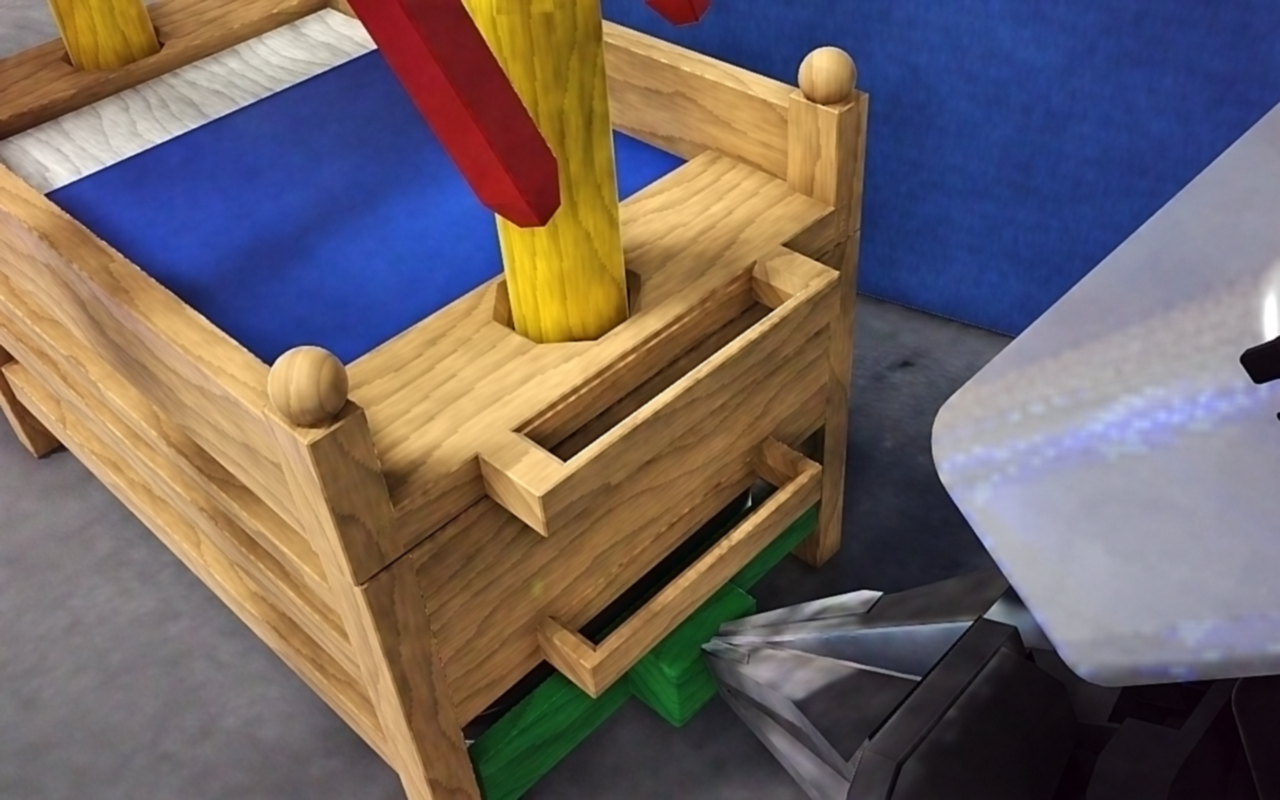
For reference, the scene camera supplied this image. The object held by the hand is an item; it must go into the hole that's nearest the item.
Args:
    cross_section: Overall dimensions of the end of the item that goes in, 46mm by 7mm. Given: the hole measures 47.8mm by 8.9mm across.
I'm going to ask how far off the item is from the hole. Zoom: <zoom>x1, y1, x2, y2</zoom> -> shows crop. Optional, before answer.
<zoom>240, 0, 1000, 760</zoom>
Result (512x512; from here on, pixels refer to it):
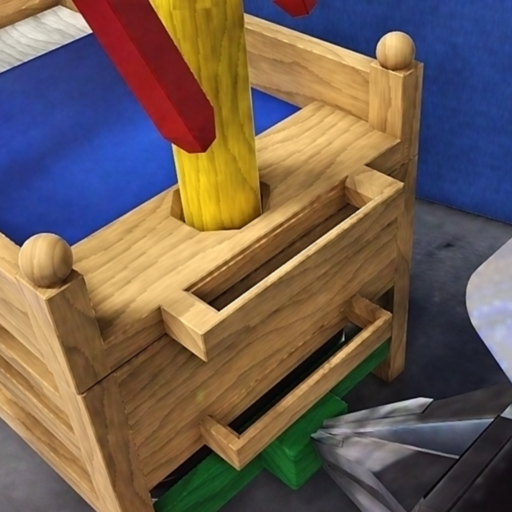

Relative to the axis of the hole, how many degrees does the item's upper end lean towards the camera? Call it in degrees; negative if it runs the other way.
-0.9

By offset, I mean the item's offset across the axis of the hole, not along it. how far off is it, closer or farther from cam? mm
closer, 1.1 mm

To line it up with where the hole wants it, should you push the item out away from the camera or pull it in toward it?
Push out

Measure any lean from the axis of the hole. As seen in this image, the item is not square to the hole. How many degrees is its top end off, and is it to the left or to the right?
22.1 degrees, to the left

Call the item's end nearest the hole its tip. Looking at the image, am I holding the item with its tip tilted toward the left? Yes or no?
No

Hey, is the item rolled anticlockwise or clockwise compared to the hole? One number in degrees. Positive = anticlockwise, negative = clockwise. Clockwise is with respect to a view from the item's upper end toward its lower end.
13.9

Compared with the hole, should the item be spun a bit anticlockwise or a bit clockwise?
clockwise

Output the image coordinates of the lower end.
(257, 74)

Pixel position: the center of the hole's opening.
(288, 237)

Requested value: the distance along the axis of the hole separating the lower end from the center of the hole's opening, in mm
38.5

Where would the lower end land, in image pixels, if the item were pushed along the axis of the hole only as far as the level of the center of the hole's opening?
(271, 242)

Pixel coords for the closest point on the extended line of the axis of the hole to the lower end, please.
(277, 69)

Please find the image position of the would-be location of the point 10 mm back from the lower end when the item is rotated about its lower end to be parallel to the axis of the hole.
(253, 20)

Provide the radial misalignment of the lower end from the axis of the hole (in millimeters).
3.7
